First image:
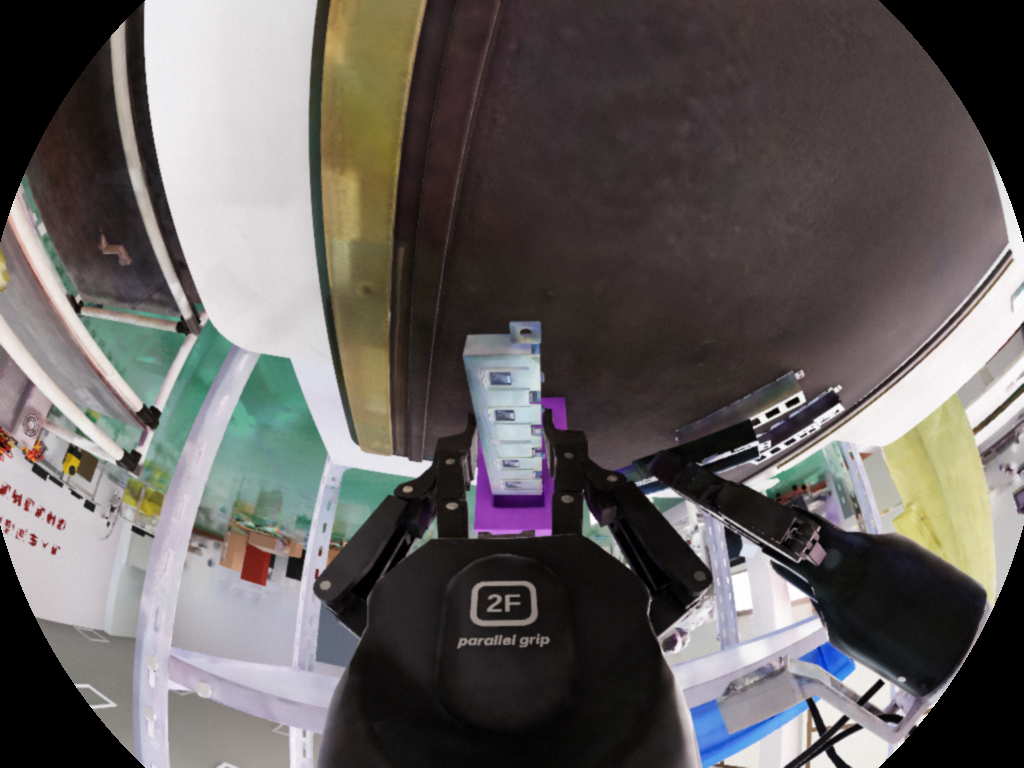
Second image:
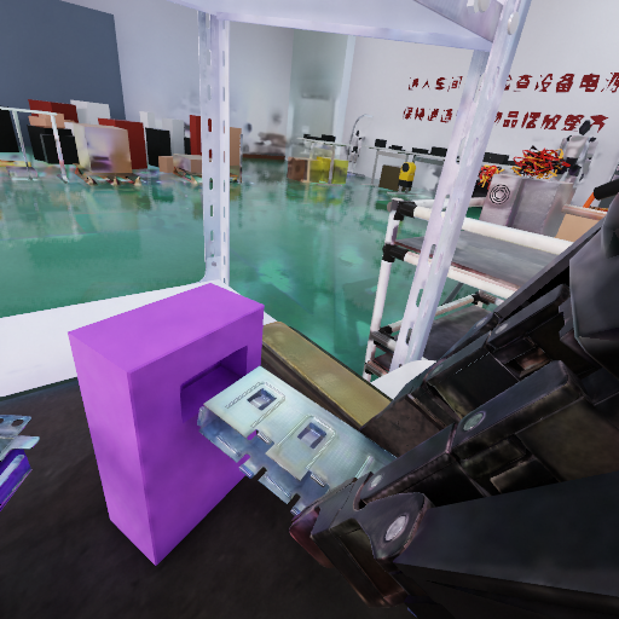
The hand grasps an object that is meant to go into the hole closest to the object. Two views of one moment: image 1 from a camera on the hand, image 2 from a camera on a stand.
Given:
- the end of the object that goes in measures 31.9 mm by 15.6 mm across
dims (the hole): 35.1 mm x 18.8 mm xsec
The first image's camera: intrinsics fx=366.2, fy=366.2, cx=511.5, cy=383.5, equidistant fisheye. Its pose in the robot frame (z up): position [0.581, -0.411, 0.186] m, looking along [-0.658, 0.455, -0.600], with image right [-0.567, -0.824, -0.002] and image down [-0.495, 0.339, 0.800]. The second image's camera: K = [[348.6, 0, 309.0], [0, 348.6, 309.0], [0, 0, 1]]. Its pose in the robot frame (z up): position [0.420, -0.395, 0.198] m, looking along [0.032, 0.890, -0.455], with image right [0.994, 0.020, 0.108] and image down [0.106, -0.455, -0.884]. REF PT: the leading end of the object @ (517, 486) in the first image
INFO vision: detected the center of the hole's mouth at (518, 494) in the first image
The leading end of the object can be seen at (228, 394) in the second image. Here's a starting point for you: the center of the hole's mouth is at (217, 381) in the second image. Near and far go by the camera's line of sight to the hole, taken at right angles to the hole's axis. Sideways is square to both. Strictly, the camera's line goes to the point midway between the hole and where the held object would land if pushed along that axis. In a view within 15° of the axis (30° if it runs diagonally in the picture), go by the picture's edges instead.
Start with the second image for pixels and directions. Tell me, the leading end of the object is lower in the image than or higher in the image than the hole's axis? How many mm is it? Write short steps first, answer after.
Leading end at (228, 394), hole at (217, 381)
Gap along the axis ≈ 6.0 mm
Pushed straight in, it lands at (217, 388)
Its miss has a component of 5.5 px down in the image
Scale that way ≈ 2.62 px/mm
Offset = 5.5 / 2.62 = 2.1 mm
=> Lower, 2.1 mm
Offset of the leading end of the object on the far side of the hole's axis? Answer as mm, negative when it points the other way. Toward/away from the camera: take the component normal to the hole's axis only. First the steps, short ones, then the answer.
The second image: leading end at (228, 394), hole at (217, 381)
The first image: leading end at (517, 486), hole at (518, 494)
Let g be the gap along the axis, d the offset away from the second image's camera, and s the offset downward in the second image
s ≈ 2.1 mm
In the second image it looks 6.5 mm out along the axis: 0.83 g + 0.56 d = 6.5
In the first image it looks 0.1 mm across the axis (right is positive): -0.57 d + 0.82 s = 0.1
Solving: g = 5.9 mm, d = 2.8 mm
=> +2.8
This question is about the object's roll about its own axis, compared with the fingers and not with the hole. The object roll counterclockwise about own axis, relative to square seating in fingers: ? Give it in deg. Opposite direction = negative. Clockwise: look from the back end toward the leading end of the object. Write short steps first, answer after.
Across its leading end, its midline runs from (197, 416) to (254, 376)
Square in the fingers, that would run from (196, 417) to (254, 374)
So it's rolled about 3° clockwise
=> -3
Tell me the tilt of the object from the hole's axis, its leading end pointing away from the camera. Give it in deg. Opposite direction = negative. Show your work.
If it were straight, the object would be seen about 58° from end-on
It's seen about 67° from end-on
Its back end leans 67 - 58 = 9° farther from the camera, so its leading end points closer to the camera
=> -9
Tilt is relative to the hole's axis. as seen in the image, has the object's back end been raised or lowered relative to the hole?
it's been lowered.
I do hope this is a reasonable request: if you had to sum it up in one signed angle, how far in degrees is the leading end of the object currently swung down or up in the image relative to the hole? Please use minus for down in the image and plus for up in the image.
+7°
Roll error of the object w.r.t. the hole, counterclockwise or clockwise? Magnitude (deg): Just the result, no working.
Clockwise, 1°
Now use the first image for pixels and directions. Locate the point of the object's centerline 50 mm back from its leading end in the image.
(514, 437)
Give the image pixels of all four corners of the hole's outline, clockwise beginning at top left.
(492, 481), (544, 480), (545, 507), (491, 507)
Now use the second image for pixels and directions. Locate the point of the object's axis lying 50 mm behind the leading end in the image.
(332, 476)
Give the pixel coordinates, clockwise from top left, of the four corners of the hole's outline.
(179, 384), (247, 343), (246, 379), (182, 424)
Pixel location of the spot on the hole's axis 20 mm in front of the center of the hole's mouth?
(255, 403)
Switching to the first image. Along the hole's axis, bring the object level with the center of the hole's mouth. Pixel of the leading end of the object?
(518, 489)
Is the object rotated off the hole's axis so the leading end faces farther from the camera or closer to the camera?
Closer
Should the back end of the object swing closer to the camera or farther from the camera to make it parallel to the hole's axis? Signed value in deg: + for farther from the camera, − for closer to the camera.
-11
